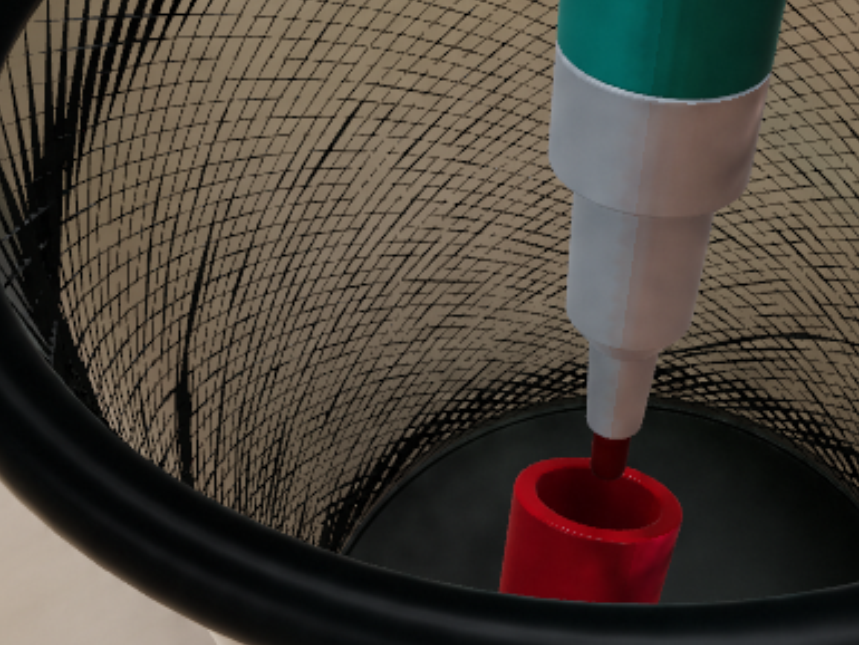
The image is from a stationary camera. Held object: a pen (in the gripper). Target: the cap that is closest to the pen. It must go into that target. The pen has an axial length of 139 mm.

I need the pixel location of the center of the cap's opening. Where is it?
(599, 495)
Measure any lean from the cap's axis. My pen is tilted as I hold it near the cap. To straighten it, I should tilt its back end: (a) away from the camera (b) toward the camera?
a
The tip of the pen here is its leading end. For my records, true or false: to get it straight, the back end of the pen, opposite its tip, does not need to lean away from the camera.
False
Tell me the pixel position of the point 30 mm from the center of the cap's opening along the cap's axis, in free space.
(664, 196)
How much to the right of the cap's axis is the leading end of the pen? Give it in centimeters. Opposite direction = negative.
0.02
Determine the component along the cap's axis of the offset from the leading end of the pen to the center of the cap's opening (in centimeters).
0.19 cm
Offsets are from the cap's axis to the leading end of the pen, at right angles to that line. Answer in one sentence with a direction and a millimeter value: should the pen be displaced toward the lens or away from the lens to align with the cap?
It should be displaced 1.0 mm toward the lens.
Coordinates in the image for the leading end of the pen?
(606, 474)
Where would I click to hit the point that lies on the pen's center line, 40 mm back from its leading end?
(658, 96)
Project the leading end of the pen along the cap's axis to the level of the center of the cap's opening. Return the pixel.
(602, 491)
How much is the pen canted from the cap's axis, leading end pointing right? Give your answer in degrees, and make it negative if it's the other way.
3
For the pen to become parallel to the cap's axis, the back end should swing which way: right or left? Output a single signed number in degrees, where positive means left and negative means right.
-3
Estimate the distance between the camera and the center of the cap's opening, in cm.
11.7 cm
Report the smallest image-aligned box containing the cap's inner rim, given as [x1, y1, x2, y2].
[537, 465, 661, 528]
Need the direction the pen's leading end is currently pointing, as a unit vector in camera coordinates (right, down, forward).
[-0.10, 0.73, 0.67]
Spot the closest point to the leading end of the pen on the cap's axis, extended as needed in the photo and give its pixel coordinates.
(603, 478)
